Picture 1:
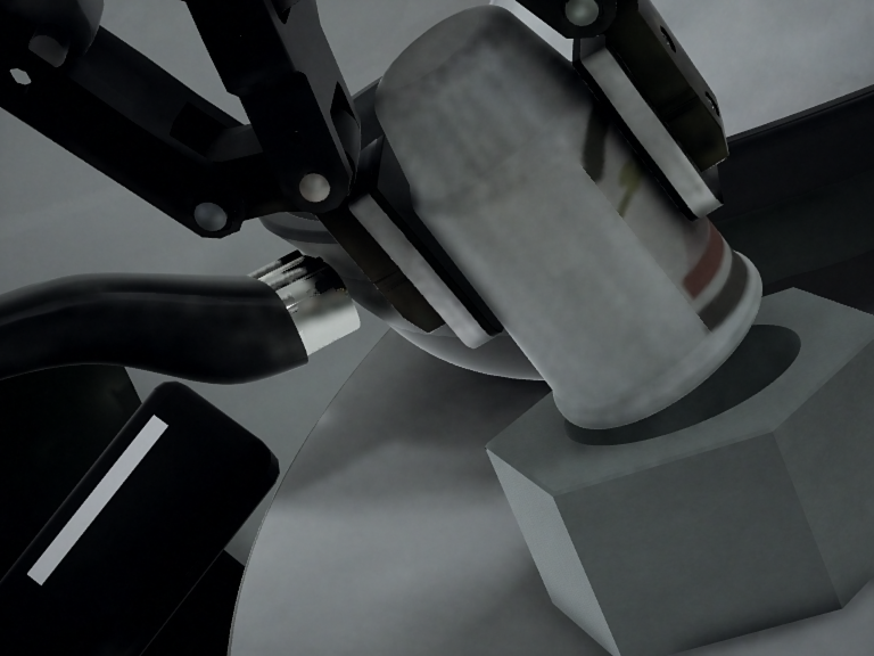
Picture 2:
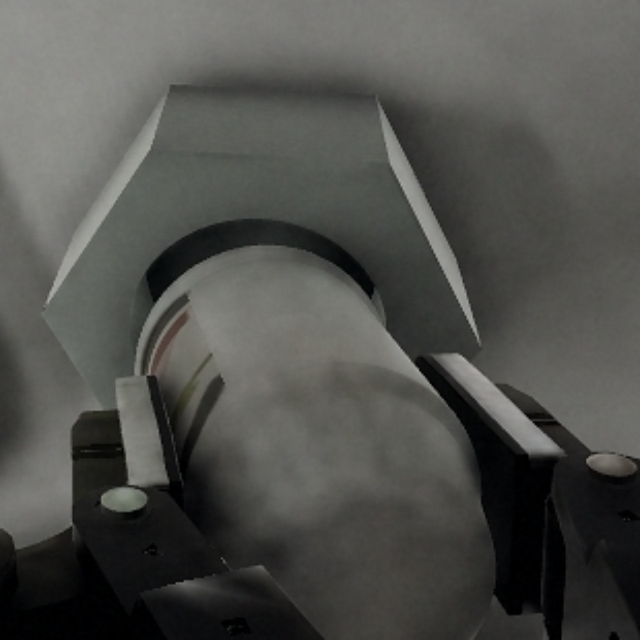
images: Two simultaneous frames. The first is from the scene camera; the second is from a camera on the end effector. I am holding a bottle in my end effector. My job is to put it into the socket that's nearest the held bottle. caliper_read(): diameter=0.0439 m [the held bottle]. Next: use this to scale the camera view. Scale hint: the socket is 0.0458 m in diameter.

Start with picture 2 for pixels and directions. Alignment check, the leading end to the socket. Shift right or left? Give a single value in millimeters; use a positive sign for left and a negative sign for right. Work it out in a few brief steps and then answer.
Leading end at (259,364), socket at (255,333)
Gap along the axis ≈ 7.5 mm
Pushed straight in, it lands at (260,342)
Its miss has a component of 5.8 px right
Scale that way ≈ 5.59 px/mm
Offset = 5.8 / 5.59 = 1.0 mm
=> 1.0
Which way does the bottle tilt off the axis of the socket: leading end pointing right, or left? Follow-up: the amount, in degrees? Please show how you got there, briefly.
Leading end at (259,364)
50 mm back along its center line: (331,504)
If it were straight, that would be at (249,571)
The difference has a component of 77.4 px right
At about 7.75 px/mm, that's 77.4 / 7.75 = 10.0 mm
Its back end leans asin(10.0 / 50) = 12° that way, so its leading end points left
=> 12 degrees left
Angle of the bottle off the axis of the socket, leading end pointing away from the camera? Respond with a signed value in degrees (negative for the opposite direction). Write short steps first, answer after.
Leading end at (259,364)
50 mm back along its center line: (331,504)
If it were straight, that would be at (249,571)
The difference has a component of 62.9 px toward the camera
At about 5.88 px/mm, that's 62.9 / 5.88 = 10.7 mm
Its back end leans asin(10.7 / 50) = 12° that way, so its leading end points away from the camera
=> 12
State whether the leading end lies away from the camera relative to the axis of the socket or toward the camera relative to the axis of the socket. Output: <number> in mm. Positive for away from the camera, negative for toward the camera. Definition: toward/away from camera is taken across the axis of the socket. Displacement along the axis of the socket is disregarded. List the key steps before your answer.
Picture 2: leading end at (259,364), socket at (255,333)
Picture 1: leading end at (661,345), socket at (680,383)
Let g be the gap along the axis, d the offset away from picture 2's camera, and s the offset to the right in picture 2
s ≈ 1.0 mm
In picture 2 it looks 5.4 mm out along the axis: 0.52 g + 0.85 d = 5.4
In picture 1 it looks 7.7 mm out along the axis: 0.94 g + 0.32 d + 0.07 s = 7.7
Solving: g = 7.5 mm, d = 1.8 mm
=> 1.8
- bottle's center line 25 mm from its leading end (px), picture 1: (584,245)
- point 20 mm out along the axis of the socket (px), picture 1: (641,285)
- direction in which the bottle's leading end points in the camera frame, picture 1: [0.59, 0.71, 0.39]
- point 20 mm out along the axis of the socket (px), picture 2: (251,397)
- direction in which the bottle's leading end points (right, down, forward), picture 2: [-0.04, -0.24, 0.97]
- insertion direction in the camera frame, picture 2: [0.16, -0.44, 0.89]
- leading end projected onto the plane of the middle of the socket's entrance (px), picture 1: (676,381)
